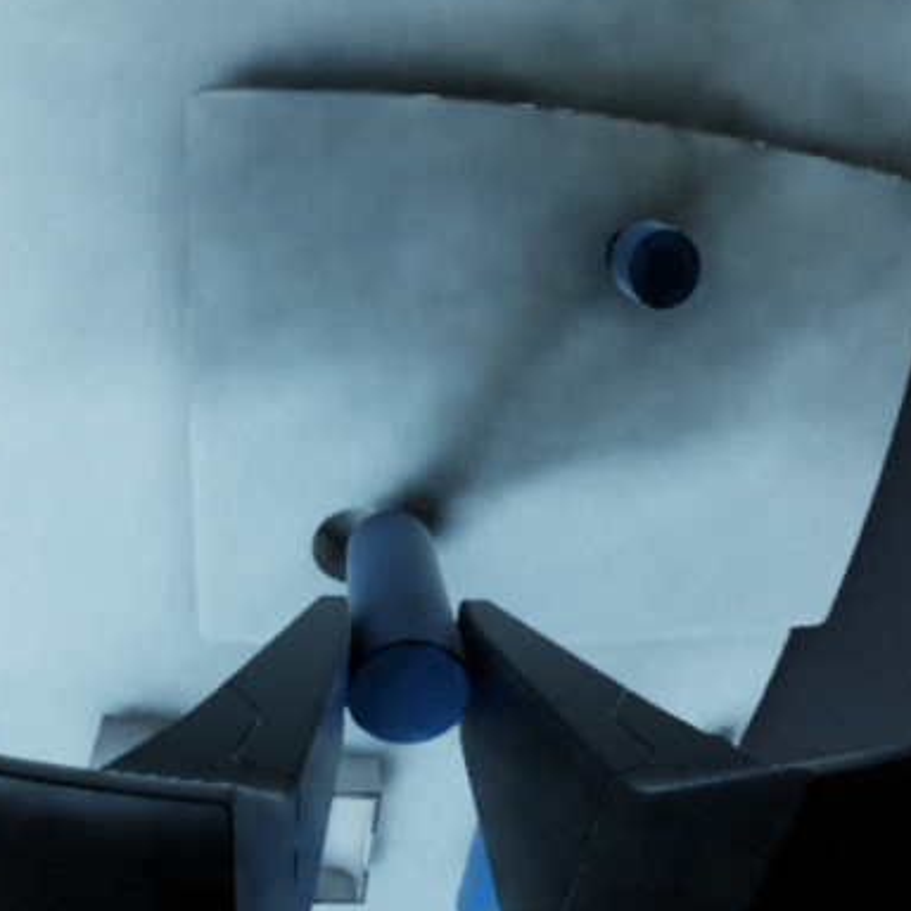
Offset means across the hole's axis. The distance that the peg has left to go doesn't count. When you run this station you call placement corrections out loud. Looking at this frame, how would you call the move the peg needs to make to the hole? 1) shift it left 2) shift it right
1

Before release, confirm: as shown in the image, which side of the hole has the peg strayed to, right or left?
Right

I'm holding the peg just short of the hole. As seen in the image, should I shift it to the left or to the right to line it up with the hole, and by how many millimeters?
To the left, 6.1 mm

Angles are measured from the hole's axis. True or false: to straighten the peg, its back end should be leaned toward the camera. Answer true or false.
false
